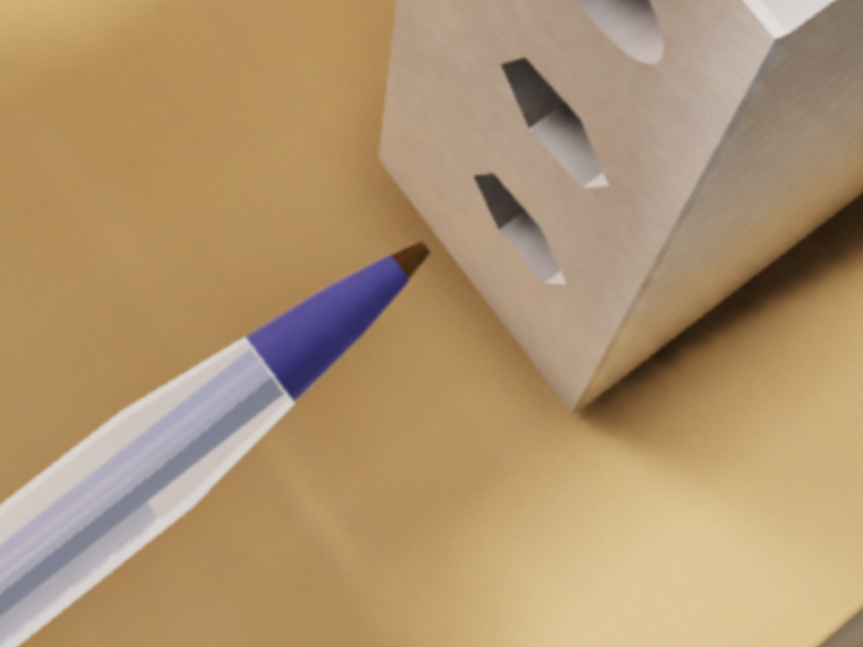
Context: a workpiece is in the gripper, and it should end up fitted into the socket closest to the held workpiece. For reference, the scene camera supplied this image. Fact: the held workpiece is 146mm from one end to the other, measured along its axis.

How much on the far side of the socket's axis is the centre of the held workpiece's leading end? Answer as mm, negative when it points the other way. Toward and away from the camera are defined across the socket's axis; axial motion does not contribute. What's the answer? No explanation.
4.5
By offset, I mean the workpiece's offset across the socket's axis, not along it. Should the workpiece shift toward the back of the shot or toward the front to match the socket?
Toward the front
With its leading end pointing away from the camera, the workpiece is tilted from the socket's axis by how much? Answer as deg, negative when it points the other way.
-5
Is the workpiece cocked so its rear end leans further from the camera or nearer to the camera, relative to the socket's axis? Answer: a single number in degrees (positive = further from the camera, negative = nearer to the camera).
5
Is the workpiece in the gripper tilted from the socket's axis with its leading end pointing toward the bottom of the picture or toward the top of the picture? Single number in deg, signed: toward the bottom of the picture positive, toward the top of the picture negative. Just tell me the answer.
-2
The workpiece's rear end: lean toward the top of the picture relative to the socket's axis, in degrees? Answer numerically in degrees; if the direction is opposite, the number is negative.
-2
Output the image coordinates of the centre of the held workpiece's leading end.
(427,245)
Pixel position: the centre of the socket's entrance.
(553,123)
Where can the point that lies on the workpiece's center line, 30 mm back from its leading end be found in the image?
(51,540)
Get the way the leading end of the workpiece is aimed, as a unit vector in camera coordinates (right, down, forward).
[0.78, -0.58, 0.25]
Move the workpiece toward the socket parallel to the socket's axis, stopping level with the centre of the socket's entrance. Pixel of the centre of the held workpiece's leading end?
(553,154)
